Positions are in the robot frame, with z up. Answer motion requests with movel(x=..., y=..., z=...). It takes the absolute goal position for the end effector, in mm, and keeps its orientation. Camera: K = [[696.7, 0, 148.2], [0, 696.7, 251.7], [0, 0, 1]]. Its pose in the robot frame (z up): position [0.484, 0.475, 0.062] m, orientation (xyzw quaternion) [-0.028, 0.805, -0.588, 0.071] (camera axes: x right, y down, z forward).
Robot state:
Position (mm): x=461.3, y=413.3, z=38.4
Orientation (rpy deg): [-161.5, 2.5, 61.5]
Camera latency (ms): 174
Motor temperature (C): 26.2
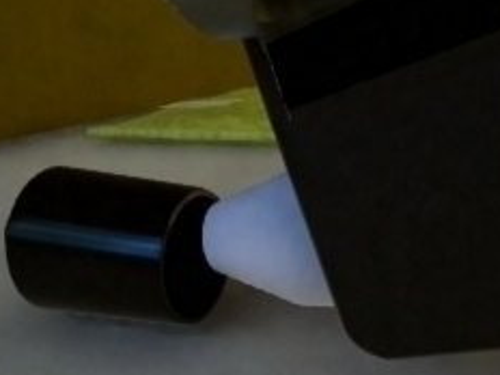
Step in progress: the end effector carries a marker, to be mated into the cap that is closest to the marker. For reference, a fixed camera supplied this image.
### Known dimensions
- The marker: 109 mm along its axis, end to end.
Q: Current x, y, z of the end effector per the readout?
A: x=461.3, y=413.3, z=38.4
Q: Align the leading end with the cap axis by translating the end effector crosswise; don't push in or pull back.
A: movel(x=461.0, y=412.7, z=35.3)
